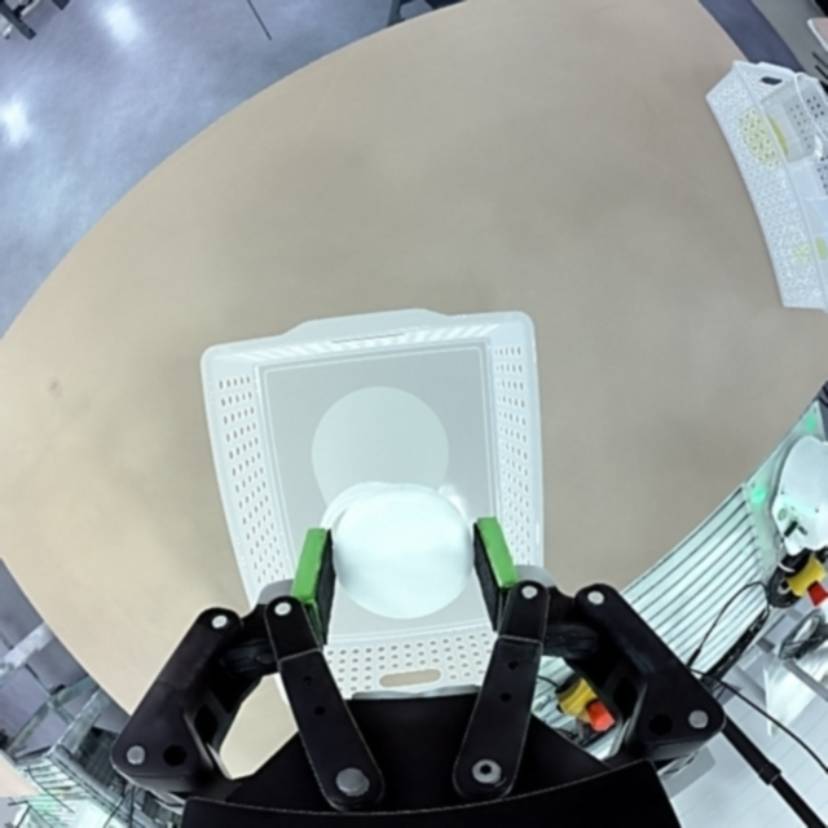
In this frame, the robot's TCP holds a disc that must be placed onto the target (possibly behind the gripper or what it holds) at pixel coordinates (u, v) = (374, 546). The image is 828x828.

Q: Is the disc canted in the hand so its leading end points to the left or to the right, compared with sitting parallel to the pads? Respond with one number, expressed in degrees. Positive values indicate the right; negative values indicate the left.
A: 0
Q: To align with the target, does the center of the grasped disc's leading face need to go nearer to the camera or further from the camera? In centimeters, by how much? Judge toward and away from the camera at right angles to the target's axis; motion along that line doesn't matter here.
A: Further, 0.03 cm
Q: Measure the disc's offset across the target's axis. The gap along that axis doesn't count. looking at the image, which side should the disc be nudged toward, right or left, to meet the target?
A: left
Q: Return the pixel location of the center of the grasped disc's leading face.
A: (403, 546)
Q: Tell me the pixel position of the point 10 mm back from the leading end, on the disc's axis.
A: (403, 557)
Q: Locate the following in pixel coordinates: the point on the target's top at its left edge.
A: (316, 545)
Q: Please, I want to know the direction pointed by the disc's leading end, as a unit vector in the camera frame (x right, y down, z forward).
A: [-0.05, -0.13, 0.99]
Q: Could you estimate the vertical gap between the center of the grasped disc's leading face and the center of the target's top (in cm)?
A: 0.11 cm
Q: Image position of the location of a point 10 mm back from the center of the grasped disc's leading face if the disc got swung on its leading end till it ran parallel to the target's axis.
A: (404, 557)
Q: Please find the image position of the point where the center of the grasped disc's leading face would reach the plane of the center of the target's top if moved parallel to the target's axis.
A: (403, 545)
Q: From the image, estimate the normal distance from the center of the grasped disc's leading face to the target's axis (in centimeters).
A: 1.13 cm
